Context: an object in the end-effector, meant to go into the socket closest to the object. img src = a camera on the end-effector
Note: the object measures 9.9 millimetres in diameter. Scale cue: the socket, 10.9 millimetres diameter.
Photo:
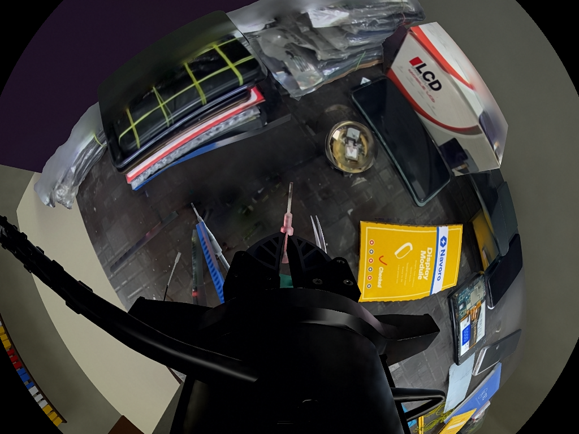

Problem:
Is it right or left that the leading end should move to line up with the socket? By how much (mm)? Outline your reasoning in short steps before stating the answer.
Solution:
Leading end at [284, 260], socket at [289, 282]
Gap along the axis ≈ 24.7 mm
Pushed straight in, it lands at [282, 284]
Its miss has a component of 6.4 px left
Scale that way ≈ 1.11 px/mm
Offset = 6.4 / 1.11 = 5.8 mm
So: Right, 5.8 mm

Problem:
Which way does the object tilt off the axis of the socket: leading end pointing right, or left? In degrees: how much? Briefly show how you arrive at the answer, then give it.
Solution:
Leading end at [284, 260]
50 mm back along its center line: [289, 202]
If it were straight, that would be at [288, 202]
The difference has a component of 1.6 px right
At about 1.31 px/mm, that's 1.6 / 1.31 = 1.2 mm
Its tail end leans asin(1.2 / 50) = 1° that way, so its leading end points left
So: Left, 1 degree

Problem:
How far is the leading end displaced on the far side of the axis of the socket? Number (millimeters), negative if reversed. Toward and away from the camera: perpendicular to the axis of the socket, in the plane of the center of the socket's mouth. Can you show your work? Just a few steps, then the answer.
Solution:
Leading end at [284, 260], socket at [289, 282]
Gap along the axis ≈ 24.7 mm
Pushed straight in, it lands at [282, 284]
Its miss has a component of 2.3 px toward the camera
Scale that way ≈ 0.61 px/mm
Offset = 2.3 / 0.61 = 3.8 mm
So: -3.8

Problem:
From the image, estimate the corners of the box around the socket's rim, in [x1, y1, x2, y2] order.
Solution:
[283, 279, 295, 286]

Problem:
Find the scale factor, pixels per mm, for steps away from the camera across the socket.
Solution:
0.6

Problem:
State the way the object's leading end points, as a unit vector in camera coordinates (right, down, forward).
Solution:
[-0.09, 0.95, 0.29]
